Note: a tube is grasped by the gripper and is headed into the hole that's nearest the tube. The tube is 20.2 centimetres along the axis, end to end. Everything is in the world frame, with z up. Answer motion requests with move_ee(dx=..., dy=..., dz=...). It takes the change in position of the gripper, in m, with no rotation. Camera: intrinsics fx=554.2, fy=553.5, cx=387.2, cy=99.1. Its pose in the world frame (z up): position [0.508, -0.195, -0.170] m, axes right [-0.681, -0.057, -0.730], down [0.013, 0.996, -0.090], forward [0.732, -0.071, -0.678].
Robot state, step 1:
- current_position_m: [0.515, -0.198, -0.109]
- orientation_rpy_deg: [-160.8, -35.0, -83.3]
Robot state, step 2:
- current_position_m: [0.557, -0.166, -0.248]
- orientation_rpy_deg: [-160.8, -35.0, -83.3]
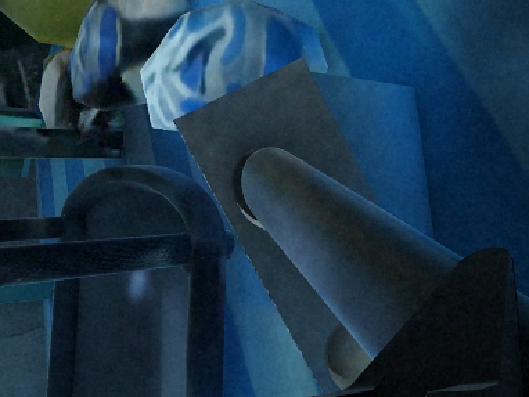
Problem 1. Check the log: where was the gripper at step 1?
[0.515, -0.198, -0.109]
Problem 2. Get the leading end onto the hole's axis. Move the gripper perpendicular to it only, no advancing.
move_ee(dx=0.001, dy=0.002, dz=0.001)
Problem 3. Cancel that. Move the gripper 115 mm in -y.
move_ee(dx=0.000, dy=-0.115, dz=0.000)
